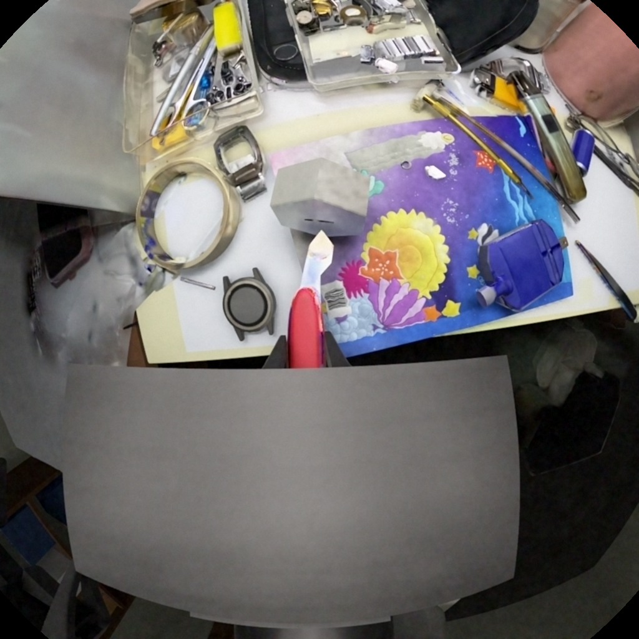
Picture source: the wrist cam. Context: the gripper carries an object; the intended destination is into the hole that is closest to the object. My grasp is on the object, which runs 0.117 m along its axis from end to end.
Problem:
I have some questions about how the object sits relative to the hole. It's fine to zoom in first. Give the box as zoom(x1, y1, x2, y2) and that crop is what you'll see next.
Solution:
zoom(220, 200, 370, 350)
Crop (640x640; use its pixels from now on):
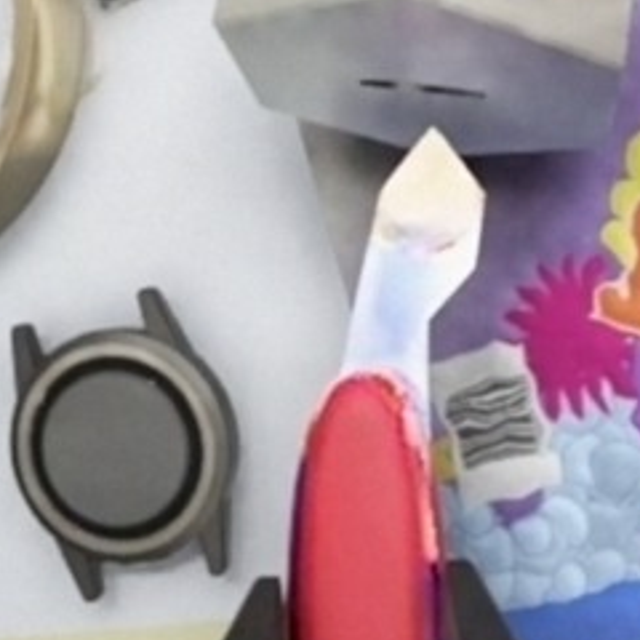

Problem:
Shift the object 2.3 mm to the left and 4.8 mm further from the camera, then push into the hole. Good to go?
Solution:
Not yet. That move goes the wrong way. Tilt the object's rear end 5° to the left and 16° nearer to the camera, pivoting on its leading end. Shift the object 2.3 mm to the left and 4.8 mm nearer to the camera. Then slide it straight in.

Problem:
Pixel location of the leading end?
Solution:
(434, 127)

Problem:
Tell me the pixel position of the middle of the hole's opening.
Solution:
(421, 88)

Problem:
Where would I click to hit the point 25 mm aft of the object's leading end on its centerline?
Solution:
(421, 323)

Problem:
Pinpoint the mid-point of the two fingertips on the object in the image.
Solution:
(363, 599)

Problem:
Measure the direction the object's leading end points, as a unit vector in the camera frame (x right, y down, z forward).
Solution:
[0.07, -0.96, -0.26]

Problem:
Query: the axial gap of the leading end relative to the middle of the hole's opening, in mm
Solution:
3.1

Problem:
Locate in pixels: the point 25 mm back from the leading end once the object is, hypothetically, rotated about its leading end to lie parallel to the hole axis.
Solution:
(403, 320)

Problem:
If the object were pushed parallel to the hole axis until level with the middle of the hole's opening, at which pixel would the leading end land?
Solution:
(438, 104)
